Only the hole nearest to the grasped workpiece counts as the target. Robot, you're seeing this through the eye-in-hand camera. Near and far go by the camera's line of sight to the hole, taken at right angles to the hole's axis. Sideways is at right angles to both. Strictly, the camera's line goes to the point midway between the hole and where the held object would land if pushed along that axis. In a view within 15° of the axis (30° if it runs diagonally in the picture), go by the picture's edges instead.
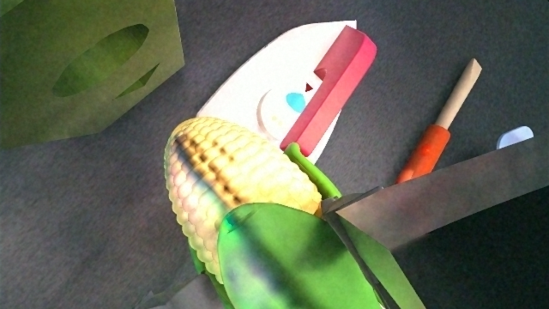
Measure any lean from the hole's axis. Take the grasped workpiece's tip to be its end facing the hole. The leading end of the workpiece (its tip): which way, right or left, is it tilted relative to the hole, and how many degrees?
Right, 3°
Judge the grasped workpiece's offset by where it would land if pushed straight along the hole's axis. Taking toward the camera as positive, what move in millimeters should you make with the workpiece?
-1.8 mm
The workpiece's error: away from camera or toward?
Toward the camera.
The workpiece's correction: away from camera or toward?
Away from the camera.
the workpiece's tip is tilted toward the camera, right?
no
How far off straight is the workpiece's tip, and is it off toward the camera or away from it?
10°, away from the camera
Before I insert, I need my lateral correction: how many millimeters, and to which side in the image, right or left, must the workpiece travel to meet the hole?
3.8 mm, left
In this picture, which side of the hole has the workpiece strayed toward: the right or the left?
It has strayed toward the right.
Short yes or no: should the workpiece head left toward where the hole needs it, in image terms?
Yes
